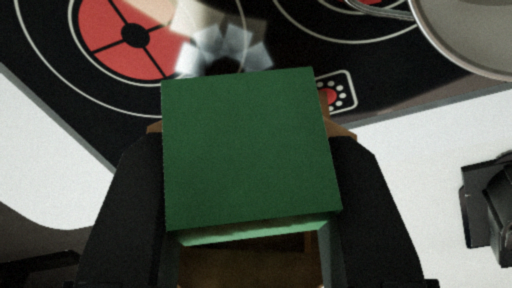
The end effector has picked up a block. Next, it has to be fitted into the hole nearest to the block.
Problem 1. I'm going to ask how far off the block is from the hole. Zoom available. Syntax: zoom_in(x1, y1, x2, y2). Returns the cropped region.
zoom_in(110, 48, 350, 288)
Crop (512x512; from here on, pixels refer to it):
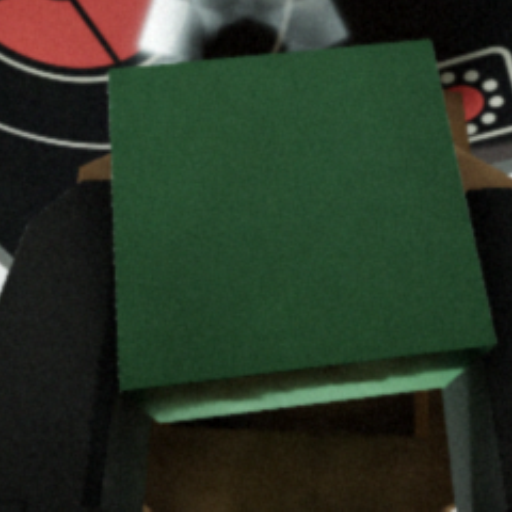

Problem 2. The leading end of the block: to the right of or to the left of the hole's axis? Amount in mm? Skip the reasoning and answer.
1 mm left

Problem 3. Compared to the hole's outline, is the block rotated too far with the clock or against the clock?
against

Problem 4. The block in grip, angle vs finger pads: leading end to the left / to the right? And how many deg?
0 deg

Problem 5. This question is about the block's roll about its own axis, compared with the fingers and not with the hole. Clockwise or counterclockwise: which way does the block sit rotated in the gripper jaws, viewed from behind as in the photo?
Counterclockwise

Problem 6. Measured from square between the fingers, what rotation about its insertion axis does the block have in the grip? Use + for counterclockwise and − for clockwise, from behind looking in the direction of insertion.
7°

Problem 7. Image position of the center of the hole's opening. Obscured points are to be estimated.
[296, 300]

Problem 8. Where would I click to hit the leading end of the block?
[289, 269]

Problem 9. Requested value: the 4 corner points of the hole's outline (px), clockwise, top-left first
[180, 180], [425, 190], [428, 437], [152, 425]

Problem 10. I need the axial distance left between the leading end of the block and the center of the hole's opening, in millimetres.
16

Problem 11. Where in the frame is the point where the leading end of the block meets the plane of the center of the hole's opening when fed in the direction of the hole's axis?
[291, 299]

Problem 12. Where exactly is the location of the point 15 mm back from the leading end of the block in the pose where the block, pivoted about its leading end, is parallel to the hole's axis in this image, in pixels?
[287, 231]
